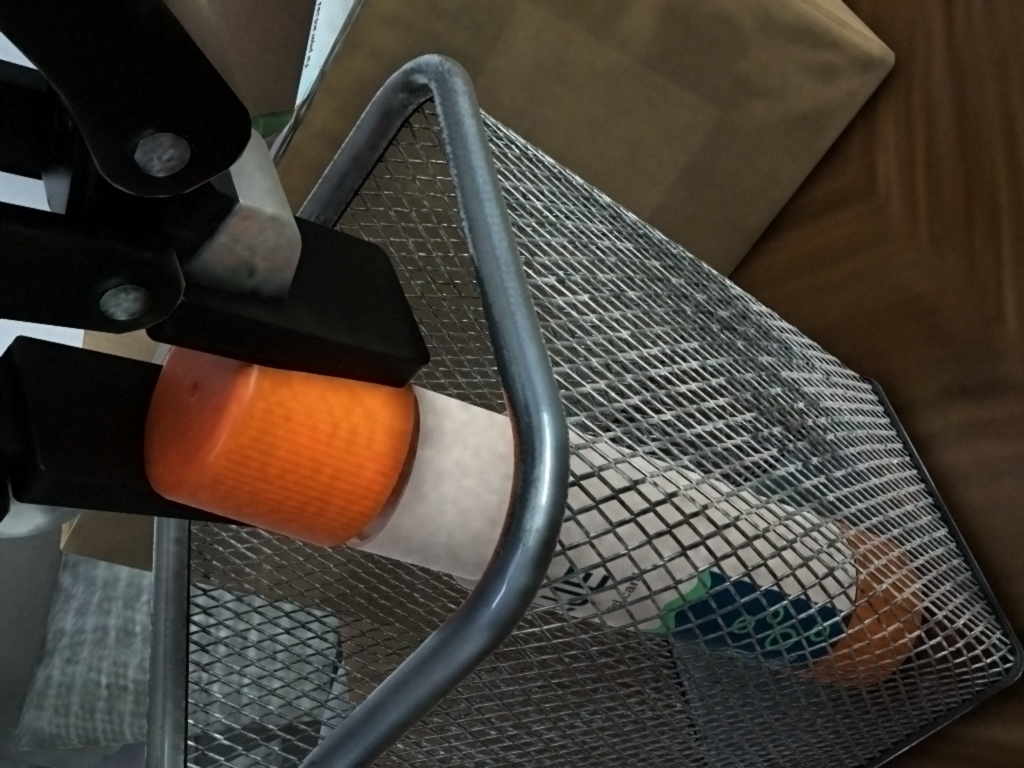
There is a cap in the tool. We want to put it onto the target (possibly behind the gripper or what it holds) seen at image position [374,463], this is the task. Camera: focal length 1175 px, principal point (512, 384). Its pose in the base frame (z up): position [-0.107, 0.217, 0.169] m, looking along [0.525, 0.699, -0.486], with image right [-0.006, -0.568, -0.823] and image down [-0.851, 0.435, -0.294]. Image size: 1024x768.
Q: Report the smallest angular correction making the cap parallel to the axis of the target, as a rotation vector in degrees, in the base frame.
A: [-7, 1, 0]
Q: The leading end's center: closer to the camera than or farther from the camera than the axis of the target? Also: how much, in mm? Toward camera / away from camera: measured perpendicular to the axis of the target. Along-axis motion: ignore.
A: 0.0 mm
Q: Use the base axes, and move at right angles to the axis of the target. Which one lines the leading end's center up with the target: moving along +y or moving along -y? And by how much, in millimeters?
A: +y, 0.6 mm
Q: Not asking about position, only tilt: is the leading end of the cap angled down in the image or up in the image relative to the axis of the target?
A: down
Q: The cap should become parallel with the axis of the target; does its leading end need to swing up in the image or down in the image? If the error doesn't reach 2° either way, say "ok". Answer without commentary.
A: up
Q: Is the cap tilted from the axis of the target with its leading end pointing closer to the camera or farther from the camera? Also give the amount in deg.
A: farther, 7°
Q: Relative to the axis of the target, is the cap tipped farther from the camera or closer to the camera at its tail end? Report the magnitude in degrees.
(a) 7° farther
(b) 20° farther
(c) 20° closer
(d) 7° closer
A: d
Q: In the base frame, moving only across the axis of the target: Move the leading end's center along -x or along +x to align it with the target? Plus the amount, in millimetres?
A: -x, 0.9 mm
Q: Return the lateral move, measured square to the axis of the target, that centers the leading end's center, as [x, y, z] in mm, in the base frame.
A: [-0.9, 0.6, 0.0]
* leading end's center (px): (353, 448)
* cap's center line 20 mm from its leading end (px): (223, 401)
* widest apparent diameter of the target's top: 172 px
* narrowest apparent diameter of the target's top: 70 px
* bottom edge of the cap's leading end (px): (318, 545)
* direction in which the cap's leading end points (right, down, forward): [0.74, 0.33, 0.58]
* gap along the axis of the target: 3.8 mm
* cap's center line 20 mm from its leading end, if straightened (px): (214, 406)
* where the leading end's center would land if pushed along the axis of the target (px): (377, 455)
